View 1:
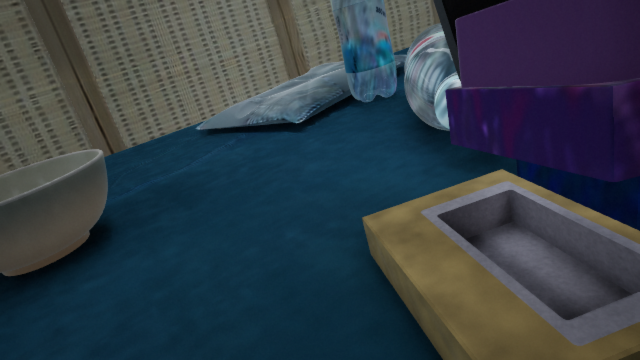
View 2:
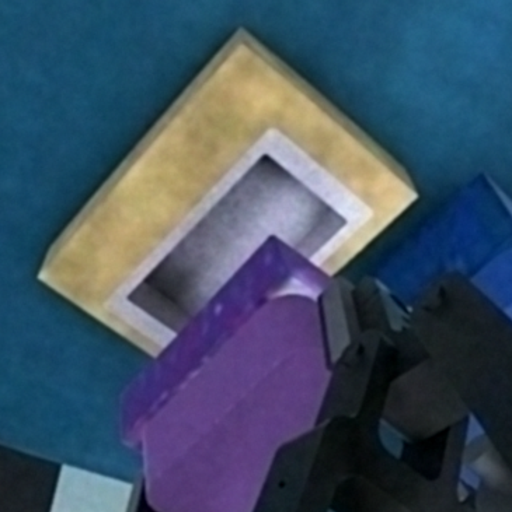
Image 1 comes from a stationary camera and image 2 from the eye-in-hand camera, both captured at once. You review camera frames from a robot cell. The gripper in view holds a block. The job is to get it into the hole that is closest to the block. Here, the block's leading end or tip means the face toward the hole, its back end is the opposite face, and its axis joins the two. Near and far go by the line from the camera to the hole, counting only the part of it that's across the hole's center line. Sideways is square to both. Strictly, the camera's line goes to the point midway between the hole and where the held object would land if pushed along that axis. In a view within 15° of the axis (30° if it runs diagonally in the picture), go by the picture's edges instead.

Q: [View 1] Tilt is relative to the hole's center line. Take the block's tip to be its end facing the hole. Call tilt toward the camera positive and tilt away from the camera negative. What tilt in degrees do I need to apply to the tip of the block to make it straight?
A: -8°
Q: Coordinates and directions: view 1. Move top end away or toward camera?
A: toward
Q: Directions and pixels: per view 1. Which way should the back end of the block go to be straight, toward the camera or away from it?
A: Toward the camera, by 8°.
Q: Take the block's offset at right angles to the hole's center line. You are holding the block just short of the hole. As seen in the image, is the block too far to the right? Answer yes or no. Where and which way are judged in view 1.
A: Yes
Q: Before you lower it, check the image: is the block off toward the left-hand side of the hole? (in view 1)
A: No
